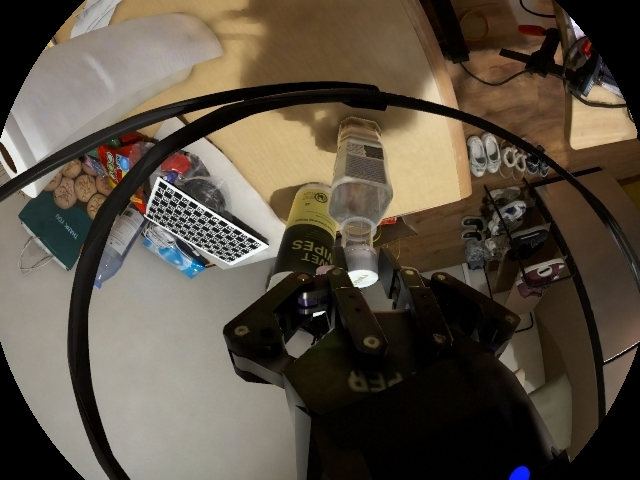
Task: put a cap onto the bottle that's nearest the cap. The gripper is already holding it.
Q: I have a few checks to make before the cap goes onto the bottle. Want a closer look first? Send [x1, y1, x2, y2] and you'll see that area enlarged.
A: [320, 190, 420, 290]
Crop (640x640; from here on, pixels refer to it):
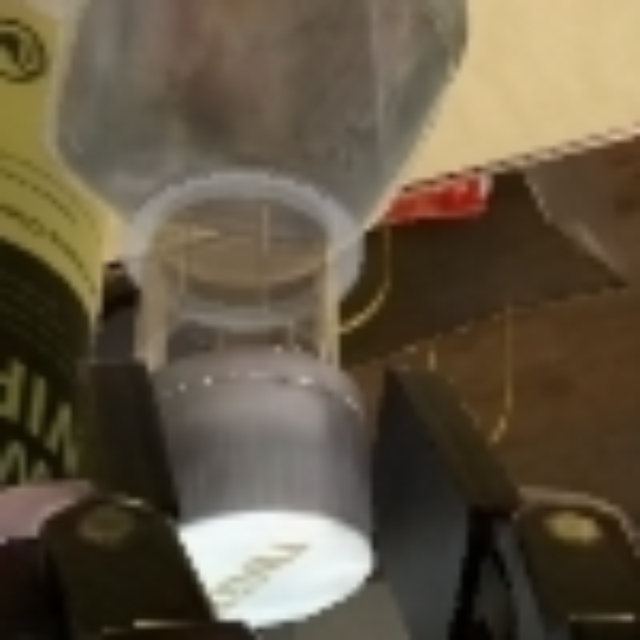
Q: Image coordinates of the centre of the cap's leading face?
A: (235, 421)
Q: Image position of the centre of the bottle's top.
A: (237, 374)
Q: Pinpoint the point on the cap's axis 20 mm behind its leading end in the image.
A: (250, 563)
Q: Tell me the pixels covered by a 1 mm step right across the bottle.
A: 7.8
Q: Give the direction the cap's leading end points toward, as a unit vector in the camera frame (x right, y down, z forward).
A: [0.00, -0.79, 0.61]
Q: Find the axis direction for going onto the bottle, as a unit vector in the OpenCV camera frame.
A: [0.14, -0.77, 0.62]
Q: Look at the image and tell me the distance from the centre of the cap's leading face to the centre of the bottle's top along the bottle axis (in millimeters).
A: 8 mm
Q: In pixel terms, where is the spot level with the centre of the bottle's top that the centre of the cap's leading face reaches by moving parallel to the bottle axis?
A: (238, 372)
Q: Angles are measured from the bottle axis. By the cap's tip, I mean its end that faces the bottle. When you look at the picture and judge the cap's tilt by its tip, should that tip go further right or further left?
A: The tip should go further right.
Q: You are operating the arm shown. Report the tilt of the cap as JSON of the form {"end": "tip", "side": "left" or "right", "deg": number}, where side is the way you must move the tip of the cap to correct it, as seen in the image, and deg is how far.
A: {"end": "tip", "side": "right", "deg": 8}
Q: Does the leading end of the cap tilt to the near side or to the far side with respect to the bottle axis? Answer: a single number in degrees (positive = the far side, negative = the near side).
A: -2
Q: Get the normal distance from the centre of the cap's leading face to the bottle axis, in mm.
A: 0 mm
